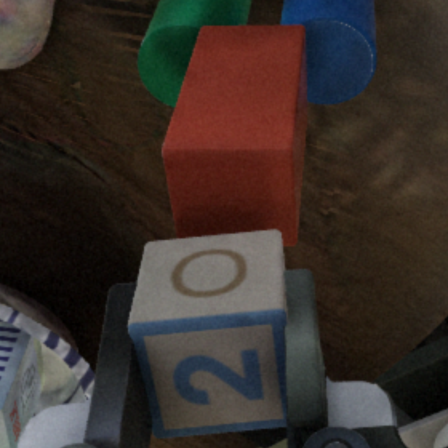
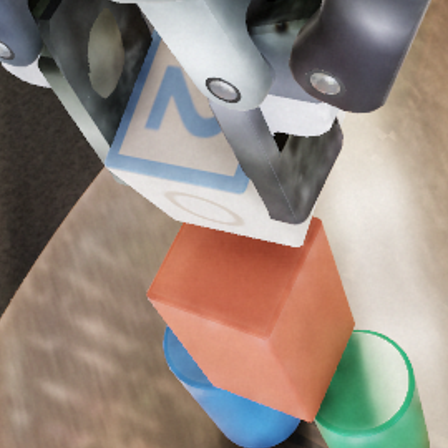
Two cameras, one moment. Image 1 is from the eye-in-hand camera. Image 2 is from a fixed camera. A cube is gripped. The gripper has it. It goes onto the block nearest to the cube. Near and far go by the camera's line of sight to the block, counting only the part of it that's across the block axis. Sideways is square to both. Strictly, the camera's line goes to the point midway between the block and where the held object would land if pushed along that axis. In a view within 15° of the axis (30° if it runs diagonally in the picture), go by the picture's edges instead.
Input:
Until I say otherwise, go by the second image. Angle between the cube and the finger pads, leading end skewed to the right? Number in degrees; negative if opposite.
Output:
0
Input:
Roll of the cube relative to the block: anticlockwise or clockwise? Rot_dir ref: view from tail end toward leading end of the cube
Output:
Anticlockwise
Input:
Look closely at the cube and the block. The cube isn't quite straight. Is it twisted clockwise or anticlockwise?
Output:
anticlockwise
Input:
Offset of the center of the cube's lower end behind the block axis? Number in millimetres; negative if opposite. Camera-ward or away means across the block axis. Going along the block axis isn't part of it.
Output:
9.3
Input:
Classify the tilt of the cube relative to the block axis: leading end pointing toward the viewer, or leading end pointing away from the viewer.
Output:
Away
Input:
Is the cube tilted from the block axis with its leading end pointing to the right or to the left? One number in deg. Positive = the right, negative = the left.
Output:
12
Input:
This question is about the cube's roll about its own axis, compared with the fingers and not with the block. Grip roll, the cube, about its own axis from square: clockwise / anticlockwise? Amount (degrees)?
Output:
1° anticlockwise
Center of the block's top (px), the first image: [231, 200]
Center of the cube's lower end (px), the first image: [221, 288]
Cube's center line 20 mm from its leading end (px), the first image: [218, 344]
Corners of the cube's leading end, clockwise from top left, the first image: [144, 239], [280, 226], [292, 334], [166, 346]
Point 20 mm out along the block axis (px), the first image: [220, 260]
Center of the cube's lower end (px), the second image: [259, 166]
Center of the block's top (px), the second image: [232, 256]
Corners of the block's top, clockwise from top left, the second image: [202, 179], [323, 217], [266, 340], [142, 295]
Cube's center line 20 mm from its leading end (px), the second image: [220, 126]
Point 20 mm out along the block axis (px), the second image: [209, 211]
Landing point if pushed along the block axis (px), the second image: [272, 197]
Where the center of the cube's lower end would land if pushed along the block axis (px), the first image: [228, 250]
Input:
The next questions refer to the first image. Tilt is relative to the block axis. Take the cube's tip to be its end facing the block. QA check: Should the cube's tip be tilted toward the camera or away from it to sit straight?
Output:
The tip should be tilted 12° toward the camera.
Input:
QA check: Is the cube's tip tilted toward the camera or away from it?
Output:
The tip is tilted 12° away from the camera.
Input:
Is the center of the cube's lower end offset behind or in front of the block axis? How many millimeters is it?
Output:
15.9 mm behind
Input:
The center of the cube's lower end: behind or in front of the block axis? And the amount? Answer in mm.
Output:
15.9 mm behind
